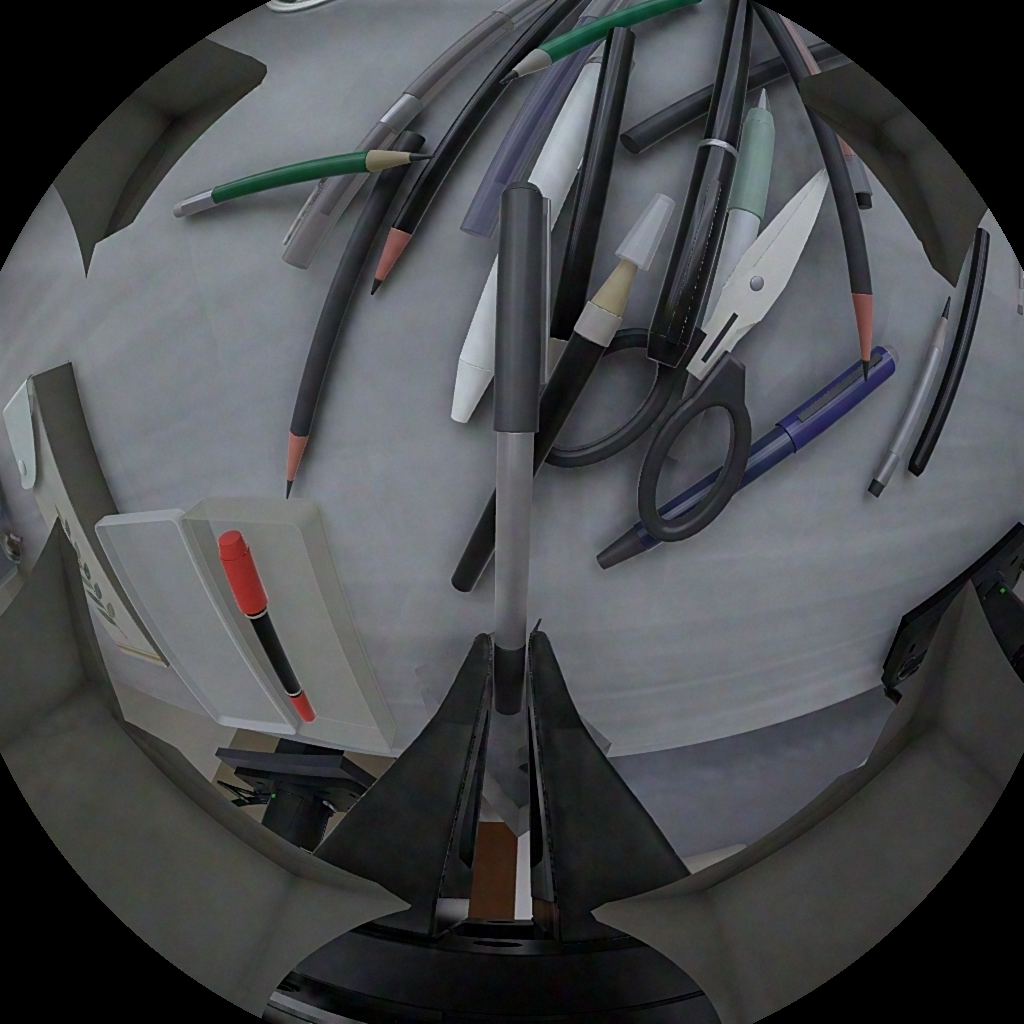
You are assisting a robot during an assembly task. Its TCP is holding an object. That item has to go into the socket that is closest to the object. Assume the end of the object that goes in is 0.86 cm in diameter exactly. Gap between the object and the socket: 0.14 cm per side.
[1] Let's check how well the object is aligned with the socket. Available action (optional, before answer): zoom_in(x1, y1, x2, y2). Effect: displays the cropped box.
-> zoom_in(410, 630, 590, 810)
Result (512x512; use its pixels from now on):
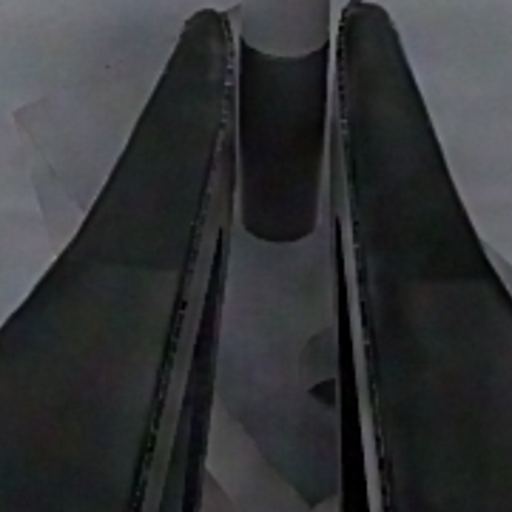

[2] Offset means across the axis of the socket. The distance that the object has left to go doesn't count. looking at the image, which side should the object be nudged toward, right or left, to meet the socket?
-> right

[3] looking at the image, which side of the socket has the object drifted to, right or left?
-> left

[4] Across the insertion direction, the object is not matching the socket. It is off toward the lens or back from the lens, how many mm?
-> Back from the lens, 8 mm.

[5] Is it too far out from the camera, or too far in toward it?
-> Too far out from the camera, 8 mm.

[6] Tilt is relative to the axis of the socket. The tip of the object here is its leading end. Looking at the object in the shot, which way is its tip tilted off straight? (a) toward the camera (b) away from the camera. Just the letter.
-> a
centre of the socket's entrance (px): x=347, y=366
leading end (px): x=279, y=216
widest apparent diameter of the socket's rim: 99 px
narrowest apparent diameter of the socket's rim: 83 px
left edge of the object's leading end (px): x=238, y=214
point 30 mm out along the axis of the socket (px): x=359, y=236
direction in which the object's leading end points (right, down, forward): [-0.02, 0.97, 0.25]
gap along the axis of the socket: 21 mm
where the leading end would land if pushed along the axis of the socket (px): x=281, y=306
